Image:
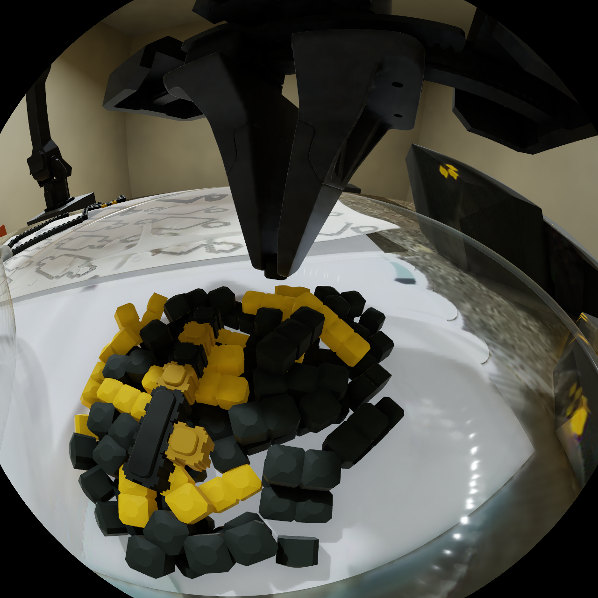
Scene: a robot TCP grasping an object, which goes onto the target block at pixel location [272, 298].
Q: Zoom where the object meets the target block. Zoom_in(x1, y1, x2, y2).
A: zoom_in(220, 220, 340, 340)
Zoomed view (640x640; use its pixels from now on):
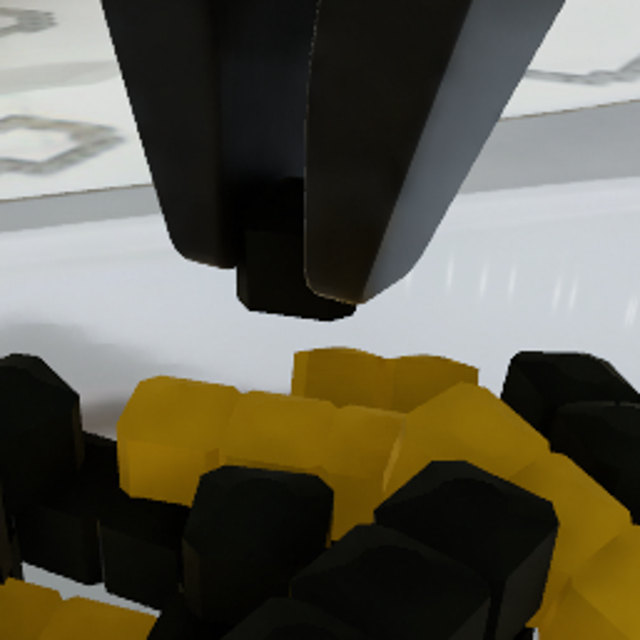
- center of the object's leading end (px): (305, 285)
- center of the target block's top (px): (278, 415)
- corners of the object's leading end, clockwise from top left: (266, 250), (376, 264), (349, 325), (230, 308)
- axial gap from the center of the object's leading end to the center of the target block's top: 4 mm
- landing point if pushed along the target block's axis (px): (303, 326)

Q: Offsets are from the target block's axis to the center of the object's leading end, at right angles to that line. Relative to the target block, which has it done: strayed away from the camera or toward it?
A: away

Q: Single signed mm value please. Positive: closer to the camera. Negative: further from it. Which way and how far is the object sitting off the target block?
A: -11

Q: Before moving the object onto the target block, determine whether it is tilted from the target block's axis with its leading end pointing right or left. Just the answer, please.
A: right

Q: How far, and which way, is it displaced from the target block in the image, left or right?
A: 2 mm right

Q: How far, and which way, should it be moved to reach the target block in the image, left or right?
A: 2 mm left

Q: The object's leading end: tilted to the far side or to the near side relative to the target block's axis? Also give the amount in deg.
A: 0 degrees

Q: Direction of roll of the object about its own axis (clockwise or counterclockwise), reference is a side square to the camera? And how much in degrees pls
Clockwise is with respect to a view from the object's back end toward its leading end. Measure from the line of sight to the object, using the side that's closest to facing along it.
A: clockwise, 16 degrees
